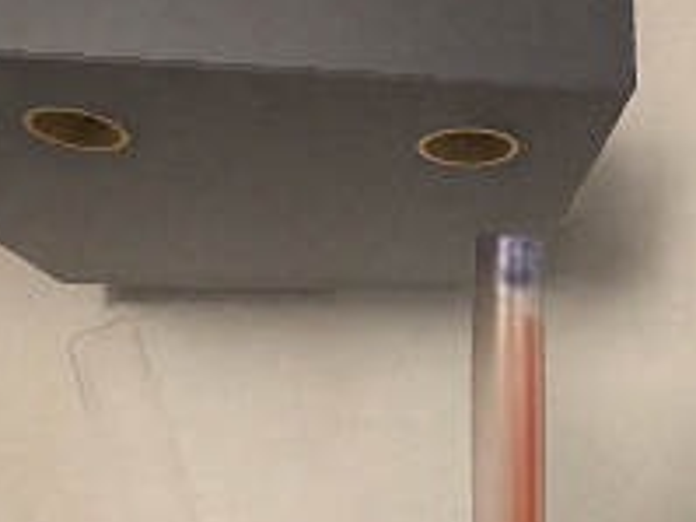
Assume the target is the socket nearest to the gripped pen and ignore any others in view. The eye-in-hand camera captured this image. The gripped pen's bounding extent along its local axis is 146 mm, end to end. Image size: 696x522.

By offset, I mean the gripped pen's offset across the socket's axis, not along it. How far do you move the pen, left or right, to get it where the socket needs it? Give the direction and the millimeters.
5.2 mm left
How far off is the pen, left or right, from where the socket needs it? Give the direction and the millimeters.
5.2 mm right
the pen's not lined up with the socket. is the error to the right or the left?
to the right
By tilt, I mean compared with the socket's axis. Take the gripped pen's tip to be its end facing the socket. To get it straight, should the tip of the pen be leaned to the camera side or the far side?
Lean it 5° to the far side.
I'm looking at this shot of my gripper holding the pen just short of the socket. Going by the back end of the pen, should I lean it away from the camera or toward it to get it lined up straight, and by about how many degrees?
Toward the camera, 5°
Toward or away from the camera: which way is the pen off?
Away from the camera
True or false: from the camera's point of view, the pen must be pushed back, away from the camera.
False
